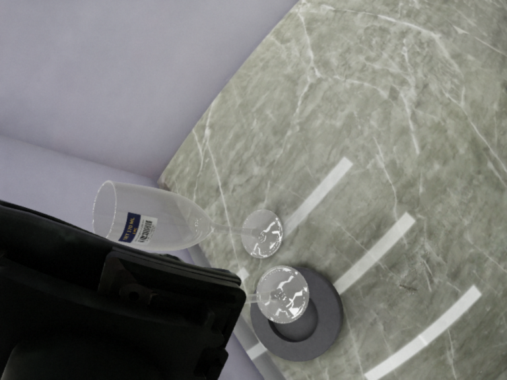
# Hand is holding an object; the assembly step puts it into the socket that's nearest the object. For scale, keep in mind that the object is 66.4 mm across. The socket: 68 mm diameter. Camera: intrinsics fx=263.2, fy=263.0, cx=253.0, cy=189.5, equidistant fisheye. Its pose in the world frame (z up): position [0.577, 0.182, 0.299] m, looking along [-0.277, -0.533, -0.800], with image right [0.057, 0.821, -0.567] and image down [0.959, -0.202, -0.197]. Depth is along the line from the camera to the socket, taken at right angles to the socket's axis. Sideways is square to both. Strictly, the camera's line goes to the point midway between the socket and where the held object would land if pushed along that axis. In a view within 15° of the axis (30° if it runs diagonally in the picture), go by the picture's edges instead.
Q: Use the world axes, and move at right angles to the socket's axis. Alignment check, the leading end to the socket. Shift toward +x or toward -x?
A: +x

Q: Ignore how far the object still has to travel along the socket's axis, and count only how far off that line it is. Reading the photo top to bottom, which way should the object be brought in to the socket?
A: Toward the bottom

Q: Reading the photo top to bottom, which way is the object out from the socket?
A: Toward the top

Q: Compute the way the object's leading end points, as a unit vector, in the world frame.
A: [0.08, -0.01, -1.00]

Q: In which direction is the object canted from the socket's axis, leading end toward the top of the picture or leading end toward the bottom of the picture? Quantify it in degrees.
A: Down, 4°

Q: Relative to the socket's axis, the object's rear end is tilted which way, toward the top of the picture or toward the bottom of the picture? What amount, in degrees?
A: Up, 4°

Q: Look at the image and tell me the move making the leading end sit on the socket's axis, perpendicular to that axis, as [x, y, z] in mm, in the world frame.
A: [30.3, -1.3, 0.0]
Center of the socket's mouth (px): (291, 316)
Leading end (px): (281, 294)
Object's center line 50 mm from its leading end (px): (257, 297)
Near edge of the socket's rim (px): (315, 307)
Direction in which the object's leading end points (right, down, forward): [0.56, 0.27, 0.78]
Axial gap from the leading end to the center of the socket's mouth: 22.6 mm
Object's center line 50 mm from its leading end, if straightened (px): (256, 301)
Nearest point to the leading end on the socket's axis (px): (282, 320)
